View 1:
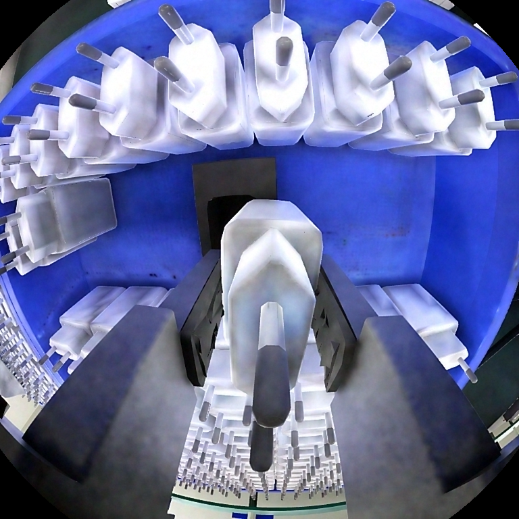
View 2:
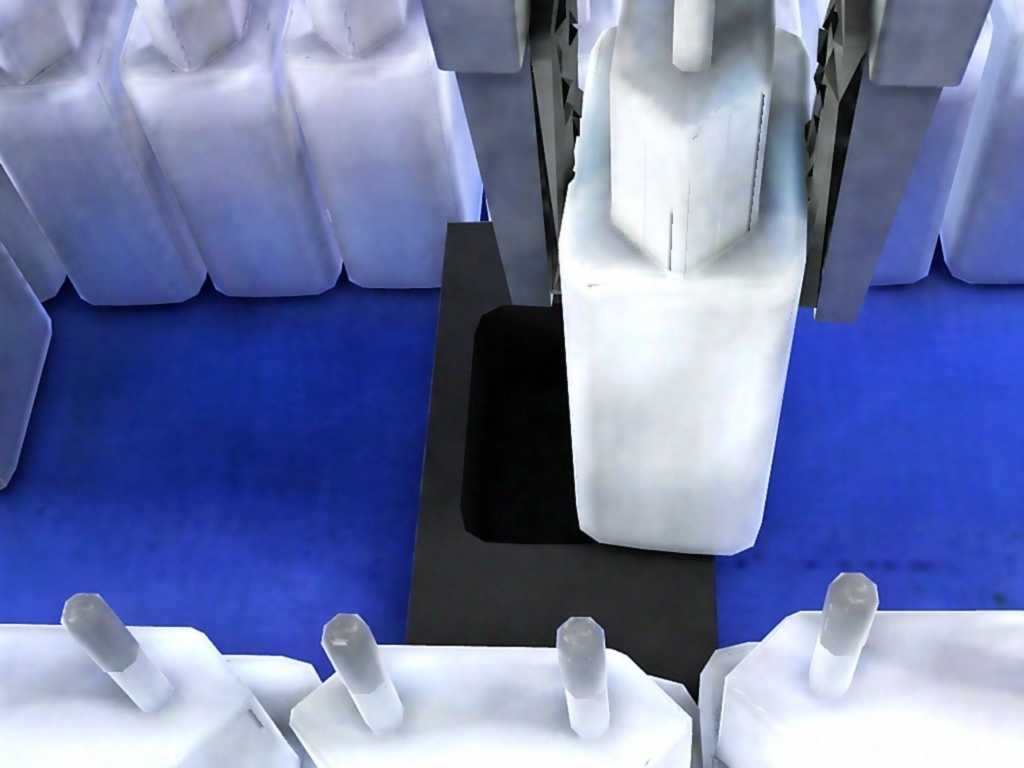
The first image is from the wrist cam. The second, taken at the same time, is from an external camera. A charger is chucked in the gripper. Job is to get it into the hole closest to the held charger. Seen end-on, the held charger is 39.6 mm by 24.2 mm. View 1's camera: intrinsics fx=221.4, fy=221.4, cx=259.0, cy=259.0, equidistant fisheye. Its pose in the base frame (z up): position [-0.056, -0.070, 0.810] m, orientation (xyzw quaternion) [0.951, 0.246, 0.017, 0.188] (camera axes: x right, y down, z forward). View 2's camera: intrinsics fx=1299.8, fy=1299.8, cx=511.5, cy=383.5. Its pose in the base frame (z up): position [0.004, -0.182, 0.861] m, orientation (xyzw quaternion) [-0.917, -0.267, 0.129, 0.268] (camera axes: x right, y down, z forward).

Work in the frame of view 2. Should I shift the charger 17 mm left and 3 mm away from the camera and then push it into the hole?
Not yet. Roll the charger 6° counterclockwise, as seen from its tail end. Then make that move, and push it straight in.

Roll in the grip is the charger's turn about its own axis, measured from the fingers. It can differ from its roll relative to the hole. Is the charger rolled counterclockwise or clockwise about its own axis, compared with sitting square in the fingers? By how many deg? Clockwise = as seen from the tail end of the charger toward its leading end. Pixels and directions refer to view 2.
clockwise, 1°

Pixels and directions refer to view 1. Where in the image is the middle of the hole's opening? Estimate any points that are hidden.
x=234, y=236

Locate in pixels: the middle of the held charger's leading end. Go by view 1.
x=269, y=240

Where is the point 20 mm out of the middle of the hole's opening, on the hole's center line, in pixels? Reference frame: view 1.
x=226, y=249

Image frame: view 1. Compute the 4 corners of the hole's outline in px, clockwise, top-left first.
x=205, y=197, x=257, y=193, x=261, y=273, x=214, y=274

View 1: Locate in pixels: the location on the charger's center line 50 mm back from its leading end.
x=268, y=290

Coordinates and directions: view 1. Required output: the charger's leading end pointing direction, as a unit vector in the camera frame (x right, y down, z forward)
[0.04, -0.35, 0.94]

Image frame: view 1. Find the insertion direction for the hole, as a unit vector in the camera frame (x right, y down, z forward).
[0.06, -0.37, 0.93]

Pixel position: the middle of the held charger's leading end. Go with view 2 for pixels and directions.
x=676, y=427

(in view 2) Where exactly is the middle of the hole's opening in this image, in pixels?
x=554, y=416

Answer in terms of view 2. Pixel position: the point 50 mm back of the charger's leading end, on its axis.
x=689, y=171

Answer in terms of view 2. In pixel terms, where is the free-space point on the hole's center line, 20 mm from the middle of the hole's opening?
x=544, y=332

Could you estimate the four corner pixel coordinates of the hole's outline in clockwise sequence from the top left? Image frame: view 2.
x=476, y=304, x=642, y=301, x=644, y=544, x=457, y=544

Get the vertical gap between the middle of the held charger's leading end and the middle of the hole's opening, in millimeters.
1 mm

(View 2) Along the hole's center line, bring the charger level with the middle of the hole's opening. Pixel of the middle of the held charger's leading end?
x=676, y=430

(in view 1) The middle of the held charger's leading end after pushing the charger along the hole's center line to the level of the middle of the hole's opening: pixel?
x=269, y=240
